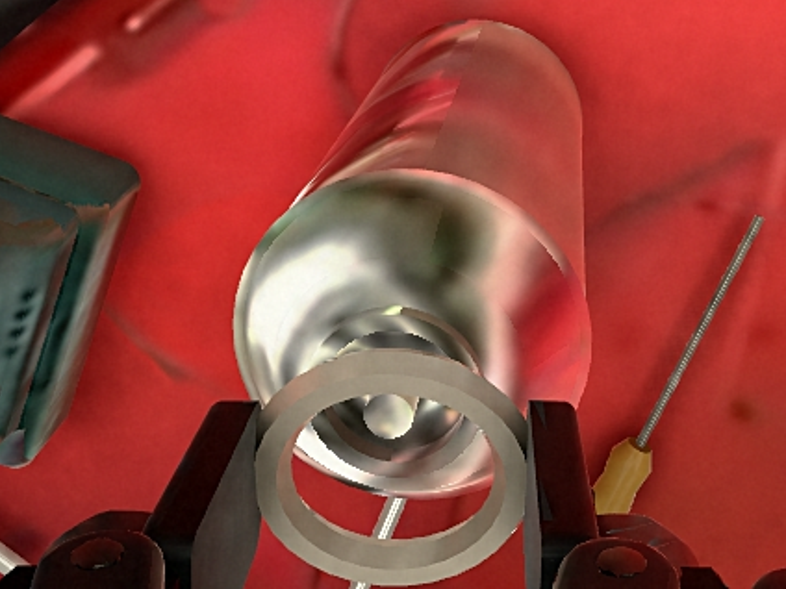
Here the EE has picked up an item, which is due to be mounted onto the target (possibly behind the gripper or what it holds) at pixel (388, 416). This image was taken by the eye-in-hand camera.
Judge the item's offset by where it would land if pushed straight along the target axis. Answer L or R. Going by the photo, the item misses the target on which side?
R
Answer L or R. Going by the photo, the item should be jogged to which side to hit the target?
L
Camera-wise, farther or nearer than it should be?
Nearer
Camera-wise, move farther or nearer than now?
Farther
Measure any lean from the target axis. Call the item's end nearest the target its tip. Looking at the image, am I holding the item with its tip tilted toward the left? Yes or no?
Yes
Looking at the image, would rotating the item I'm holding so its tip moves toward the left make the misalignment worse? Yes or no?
Yes
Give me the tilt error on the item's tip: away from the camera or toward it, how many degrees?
Toward the camera, 9°
